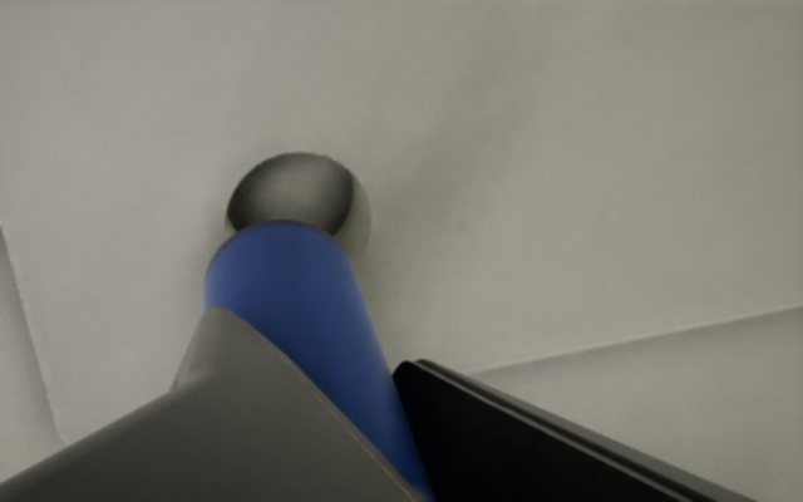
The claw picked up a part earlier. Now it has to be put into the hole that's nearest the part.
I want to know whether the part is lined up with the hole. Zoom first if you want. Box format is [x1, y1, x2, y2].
[90, 90, 410, 410]
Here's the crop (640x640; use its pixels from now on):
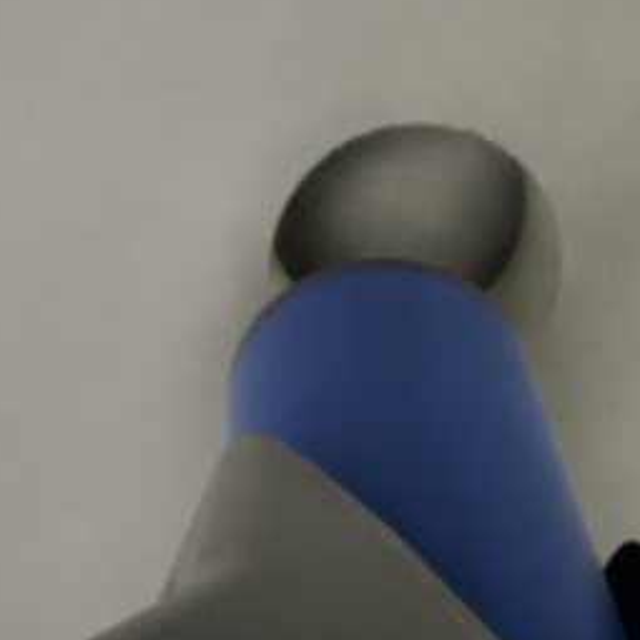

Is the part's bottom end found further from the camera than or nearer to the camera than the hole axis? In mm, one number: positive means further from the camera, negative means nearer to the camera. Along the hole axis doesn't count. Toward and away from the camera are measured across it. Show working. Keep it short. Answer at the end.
Leading end at (380, 394), hole at (418, 266)
Gap along the axis ≈ 10.3 mm
Pushed straight in, it lands at (365, 331)
Its miss has a component of 47.7 px further from the camera
Scale that way ≈ 16.32 px/mm
Offset = 47.7 / 16.32 = 2.9 mm
Final answer: 2.9

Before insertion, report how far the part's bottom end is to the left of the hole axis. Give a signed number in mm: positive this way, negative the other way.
4.0

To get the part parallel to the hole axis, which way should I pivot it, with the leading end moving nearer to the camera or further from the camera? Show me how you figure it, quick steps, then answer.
If it were straight, the part would be seen about 21° from end-on
It's seen about 26° from end-on
Its tail end leans 26 - 21 = 5° further from the camera, so its leading end points nearer to the camera
Final answer: Further

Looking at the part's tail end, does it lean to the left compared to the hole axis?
Yes

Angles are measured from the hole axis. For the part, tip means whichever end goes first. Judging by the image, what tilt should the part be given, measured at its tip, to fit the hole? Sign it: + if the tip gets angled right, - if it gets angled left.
-2°

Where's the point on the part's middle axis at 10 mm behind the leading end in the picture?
(394, 484)

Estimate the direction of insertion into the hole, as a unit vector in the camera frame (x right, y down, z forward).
[-0.20, -0.32, 0.93]

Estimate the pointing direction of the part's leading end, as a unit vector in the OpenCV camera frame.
[-0.19, -0.40, 0.90]

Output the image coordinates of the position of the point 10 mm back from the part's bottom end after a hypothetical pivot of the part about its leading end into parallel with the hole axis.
(397, 468)
